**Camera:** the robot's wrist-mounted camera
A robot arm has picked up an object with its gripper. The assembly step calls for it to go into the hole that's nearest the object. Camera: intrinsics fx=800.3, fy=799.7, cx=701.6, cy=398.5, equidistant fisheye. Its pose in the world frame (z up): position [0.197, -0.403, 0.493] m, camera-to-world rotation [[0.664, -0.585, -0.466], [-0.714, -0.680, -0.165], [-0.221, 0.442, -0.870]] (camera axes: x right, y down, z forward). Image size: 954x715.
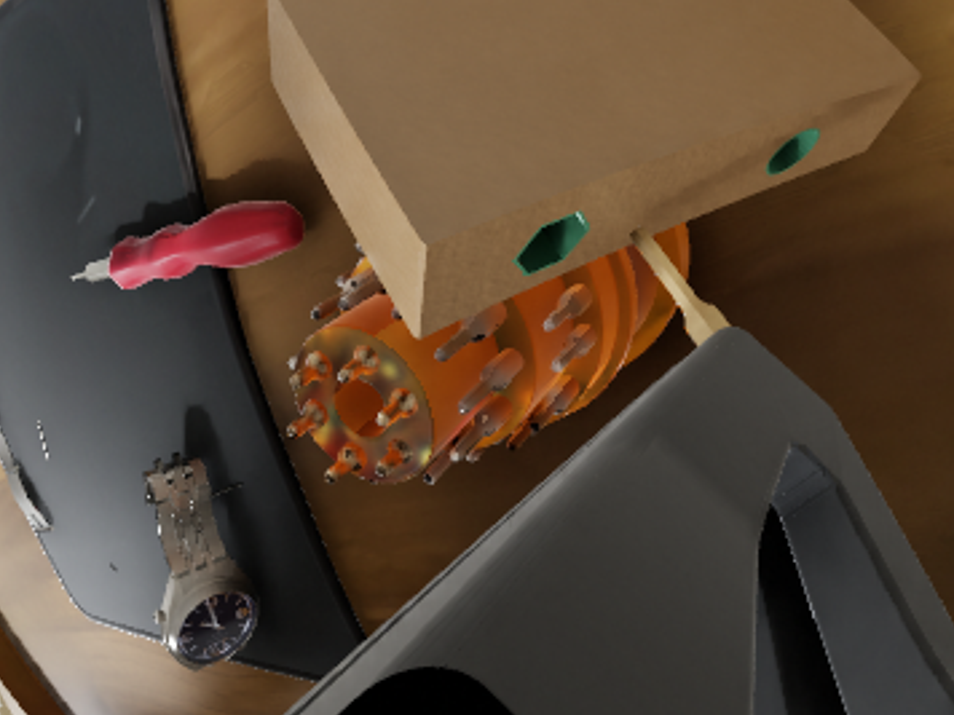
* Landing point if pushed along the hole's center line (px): (631, 224)

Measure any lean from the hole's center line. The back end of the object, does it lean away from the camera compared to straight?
Yes

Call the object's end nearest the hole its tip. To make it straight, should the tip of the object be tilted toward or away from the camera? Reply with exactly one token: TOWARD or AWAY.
AWAY
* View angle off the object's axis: 77°
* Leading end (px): (633, 228)

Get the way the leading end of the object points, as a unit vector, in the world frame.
[0.08, 0.97, -0.23]
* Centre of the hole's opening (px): (552, 244)

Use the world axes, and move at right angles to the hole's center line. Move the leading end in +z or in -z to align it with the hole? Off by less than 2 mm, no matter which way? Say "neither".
+z
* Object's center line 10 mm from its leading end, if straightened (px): (693, 307)

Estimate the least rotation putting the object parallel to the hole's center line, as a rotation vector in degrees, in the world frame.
[-8, 2, 4]

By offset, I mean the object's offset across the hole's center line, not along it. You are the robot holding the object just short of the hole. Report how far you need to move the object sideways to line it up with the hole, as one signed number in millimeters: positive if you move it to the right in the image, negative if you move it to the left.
-6.9 mm

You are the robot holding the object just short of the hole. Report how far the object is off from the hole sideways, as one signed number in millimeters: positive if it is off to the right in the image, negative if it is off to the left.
+6.9 mm
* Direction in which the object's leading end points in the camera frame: [-0.59, -0.81, 0.00]

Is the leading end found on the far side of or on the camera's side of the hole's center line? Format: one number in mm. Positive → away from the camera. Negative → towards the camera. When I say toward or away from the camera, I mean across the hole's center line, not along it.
7.2

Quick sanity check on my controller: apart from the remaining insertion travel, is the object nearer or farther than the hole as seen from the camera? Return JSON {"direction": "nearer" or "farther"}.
{"direction": "farther"}
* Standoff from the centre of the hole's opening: 0.5 mm
